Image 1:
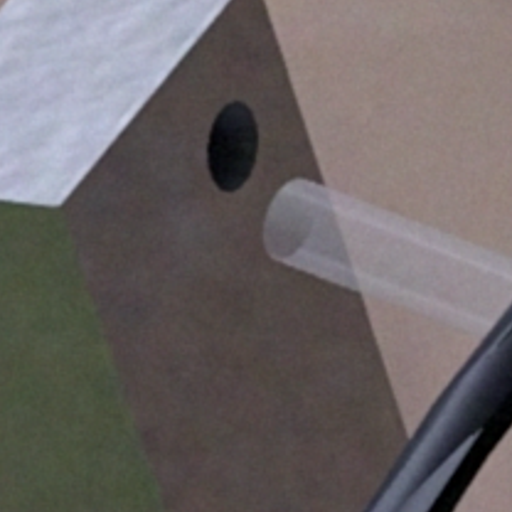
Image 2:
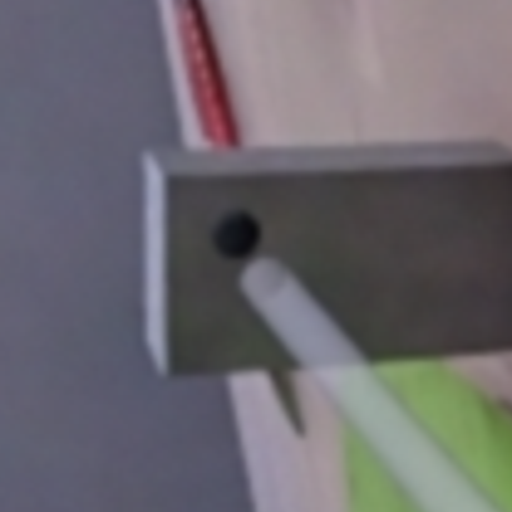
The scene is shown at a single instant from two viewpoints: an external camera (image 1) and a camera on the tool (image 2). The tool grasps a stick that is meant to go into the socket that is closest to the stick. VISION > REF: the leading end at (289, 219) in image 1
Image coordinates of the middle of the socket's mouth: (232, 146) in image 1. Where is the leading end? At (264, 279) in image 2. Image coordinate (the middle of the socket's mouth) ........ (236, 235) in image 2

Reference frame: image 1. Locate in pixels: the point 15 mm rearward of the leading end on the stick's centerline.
(426, 271)

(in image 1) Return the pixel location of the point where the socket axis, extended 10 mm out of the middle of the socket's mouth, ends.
(329, 158)

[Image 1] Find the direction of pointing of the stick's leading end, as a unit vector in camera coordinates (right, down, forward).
[-0.75, -0.29, 0.59]

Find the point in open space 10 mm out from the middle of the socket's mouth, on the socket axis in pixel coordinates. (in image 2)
(249, 251)

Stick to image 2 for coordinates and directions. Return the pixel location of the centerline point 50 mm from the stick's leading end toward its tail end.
(396, 437)

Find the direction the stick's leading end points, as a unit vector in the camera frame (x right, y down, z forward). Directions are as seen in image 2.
[-0.38, -0.19, 0.90]

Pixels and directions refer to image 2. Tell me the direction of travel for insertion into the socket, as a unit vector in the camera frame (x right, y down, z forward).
[-0.26, -0.04, 0.96]

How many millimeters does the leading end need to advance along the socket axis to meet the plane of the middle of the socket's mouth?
8.1 mm

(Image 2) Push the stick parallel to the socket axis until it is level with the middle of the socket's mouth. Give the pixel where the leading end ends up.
(254, 265)

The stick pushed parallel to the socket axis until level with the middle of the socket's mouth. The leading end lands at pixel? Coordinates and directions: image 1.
(212, 209)

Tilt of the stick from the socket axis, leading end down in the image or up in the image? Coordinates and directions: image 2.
Up

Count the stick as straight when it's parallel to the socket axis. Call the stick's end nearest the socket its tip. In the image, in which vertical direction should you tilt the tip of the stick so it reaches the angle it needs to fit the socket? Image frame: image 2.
Down

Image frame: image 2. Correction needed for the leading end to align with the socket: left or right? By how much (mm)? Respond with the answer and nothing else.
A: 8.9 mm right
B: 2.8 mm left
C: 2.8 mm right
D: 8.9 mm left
B

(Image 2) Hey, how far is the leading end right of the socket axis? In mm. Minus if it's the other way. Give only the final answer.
+2.8

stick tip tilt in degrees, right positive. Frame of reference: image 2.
-7

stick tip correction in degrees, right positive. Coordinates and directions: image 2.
7

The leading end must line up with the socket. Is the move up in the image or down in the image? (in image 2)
Up

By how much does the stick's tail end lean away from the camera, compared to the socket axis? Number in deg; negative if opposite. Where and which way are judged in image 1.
-2

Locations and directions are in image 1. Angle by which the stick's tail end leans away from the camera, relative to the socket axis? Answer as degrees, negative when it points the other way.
-2

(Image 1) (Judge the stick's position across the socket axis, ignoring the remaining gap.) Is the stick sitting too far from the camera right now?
No

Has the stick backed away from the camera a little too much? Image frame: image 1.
No
